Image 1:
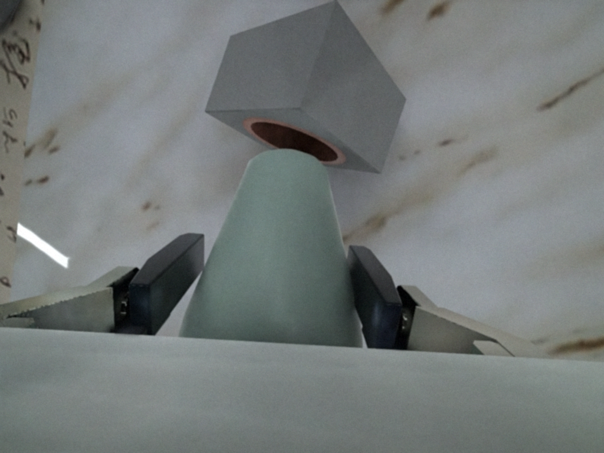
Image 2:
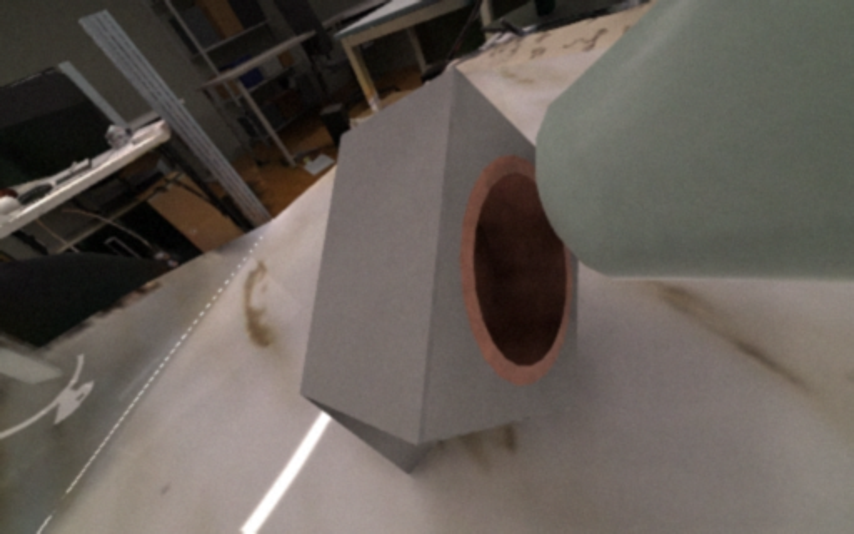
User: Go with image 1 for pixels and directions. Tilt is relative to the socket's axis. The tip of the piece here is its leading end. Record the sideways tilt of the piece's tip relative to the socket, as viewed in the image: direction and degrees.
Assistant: Left, 13°

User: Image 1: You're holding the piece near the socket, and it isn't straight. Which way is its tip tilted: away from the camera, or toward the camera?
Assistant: away

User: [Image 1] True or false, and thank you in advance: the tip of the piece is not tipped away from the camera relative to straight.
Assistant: False

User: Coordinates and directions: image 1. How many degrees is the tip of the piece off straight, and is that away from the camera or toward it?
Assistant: 8°, away from the camera

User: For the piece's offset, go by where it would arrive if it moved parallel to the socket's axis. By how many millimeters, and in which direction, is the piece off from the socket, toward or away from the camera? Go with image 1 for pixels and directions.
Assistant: 14.0 mm toward the camera

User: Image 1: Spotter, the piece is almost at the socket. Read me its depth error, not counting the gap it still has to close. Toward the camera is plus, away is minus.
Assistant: +14.0 mm
